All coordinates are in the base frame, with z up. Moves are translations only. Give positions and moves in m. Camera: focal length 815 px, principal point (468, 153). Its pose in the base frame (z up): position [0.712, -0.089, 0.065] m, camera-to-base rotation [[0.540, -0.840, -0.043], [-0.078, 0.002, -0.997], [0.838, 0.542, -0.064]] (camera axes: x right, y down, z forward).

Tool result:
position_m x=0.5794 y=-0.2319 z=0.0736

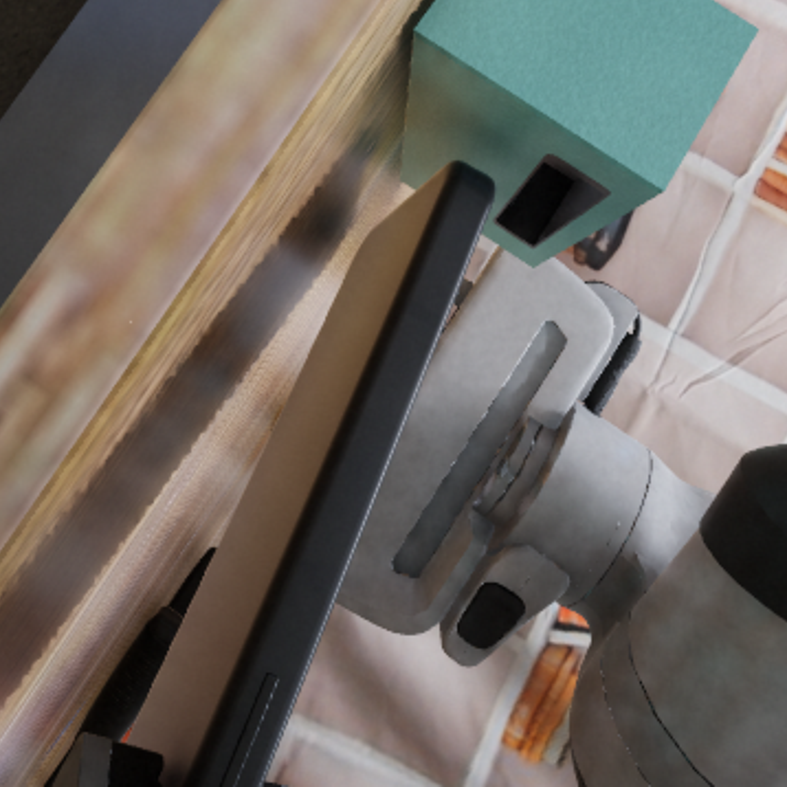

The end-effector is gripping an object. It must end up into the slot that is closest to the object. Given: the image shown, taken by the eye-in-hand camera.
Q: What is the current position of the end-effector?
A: x=0.5794 y=-0.2319 z=0.0736
